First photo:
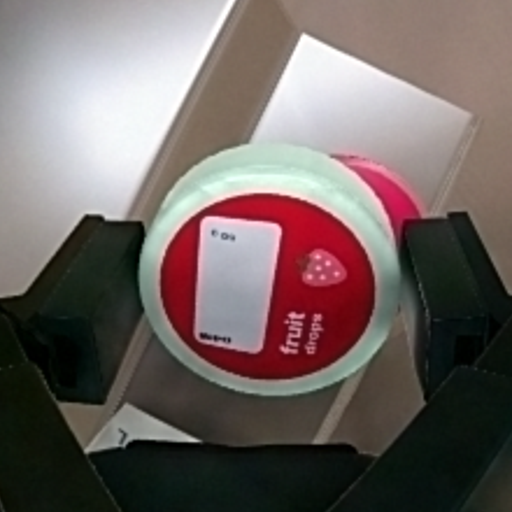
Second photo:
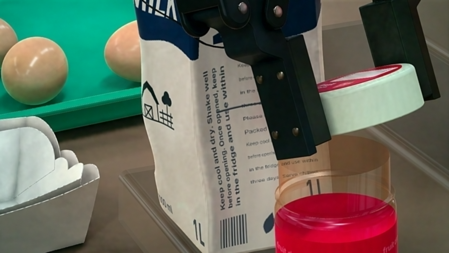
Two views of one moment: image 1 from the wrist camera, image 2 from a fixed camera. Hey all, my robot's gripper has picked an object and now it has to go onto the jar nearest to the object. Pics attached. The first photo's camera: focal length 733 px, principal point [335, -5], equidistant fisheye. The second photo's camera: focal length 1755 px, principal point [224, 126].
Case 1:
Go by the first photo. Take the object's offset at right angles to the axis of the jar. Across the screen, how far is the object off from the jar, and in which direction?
16.5 mm to the left

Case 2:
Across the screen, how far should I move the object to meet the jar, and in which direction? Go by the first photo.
16.5 mm to the right

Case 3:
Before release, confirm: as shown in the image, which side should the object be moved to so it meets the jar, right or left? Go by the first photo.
Right

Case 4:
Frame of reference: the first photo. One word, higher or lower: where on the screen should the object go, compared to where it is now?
lower

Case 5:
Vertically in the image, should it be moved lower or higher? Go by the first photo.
Lower

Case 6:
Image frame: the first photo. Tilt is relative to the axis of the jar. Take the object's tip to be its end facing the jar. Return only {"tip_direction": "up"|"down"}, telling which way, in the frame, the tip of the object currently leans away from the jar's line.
{"tip_direction": "up"}

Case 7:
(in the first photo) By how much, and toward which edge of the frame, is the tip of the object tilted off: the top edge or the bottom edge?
18° toward the top edge
